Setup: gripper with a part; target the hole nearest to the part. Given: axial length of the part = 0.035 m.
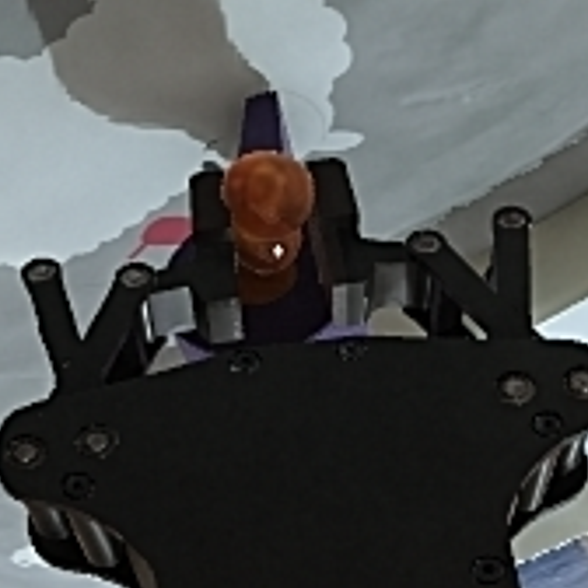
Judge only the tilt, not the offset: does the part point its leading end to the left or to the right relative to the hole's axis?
Left

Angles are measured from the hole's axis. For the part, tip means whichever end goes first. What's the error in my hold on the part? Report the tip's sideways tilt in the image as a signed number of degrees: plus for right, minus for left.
-10°

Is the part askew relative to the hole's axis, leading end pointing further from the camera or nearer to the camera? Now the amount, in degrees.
Further, 8°

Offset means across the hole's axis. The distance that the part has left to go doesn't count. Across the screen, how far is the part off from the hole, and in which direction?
2 mm to the right

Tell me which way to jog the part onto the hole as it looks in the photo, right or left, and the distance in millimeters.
Left, 2 millimeters
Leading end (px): [264, 268]
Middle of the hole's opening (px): [256, 275]
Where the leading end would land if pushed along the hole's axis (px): [264, 269]
